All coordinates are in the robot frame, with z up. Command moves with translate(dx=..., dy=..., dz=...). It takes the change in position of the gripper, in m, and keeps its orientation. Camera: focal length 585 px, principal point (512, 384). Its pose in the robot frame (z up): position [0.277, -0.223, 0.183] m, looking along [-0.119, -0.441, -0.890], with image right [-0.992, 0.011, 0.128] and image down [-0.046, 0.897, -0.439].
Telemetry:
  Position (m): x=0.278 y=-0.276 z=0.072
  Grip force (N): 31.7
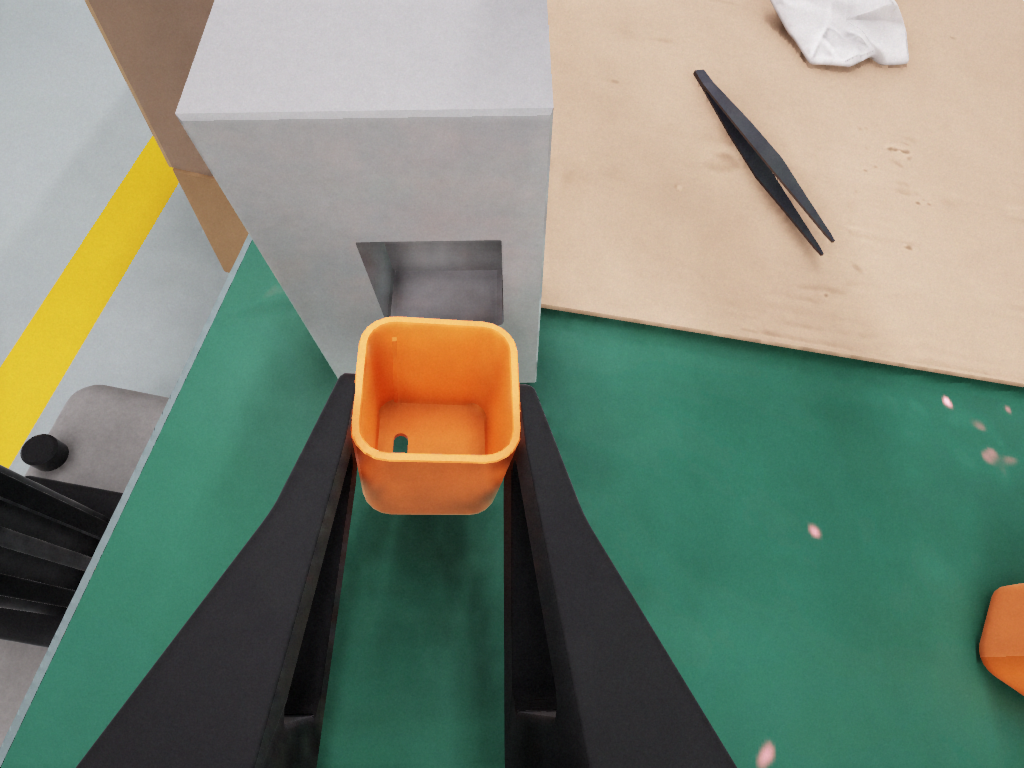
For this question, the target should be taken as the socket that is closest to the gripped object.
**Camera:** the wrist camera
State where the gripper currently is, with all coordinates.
x=0.278 y=-0.276 z=0.072
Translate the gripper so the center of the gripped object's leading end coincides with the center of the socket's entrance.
translate(dx=0.001, dy=-0.022, dz=-0.002)
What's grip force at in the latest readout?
31.7 N
